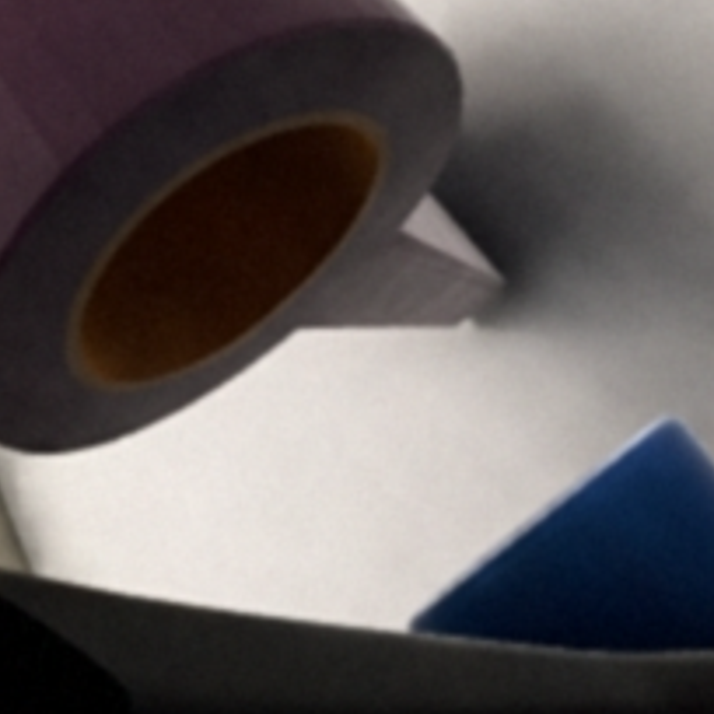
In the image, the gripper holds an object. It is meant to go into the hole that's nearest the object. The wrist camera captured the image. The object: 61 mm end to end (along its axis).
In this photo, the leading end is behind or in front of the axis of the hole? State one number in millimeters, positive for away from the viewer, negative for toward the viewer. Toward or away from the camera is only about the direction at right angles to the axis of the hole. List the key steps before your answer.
Leading end at [533, 516], hole at [233, 263]
Gap along the axis ≈ 33.2 mm
Pushed straight in, it lands at [300, 232]
Its miss has a component of 18.5 px away from the viewer
Scale that way ≈ 4.64 px/mm
Offset = 18.5 / 4.64 = 4.0 mm
=> 4.0

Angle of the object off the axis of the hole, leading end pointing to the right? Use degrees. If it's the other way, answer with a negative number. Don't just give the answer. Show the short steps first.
Leading end at [533, 516]
10 mm back along its center line: [606, 606]
If it were straight, that would be at [606, 606]
The difference has a component of 0.1 px to the left
At about 11.58 px/mm, that's 0.1 / 11.58 = 0.0 mm
Its back end leans asin(0.0 / 10) = 0° that way
=> 0

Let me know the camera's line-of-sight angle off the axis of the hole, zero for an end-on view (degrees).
64 deg

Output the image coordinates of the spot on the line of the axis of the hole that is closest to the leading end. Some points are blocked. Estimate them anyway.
[474, 565]

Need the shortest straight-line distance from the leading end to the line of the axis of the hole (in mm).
7.5 mm
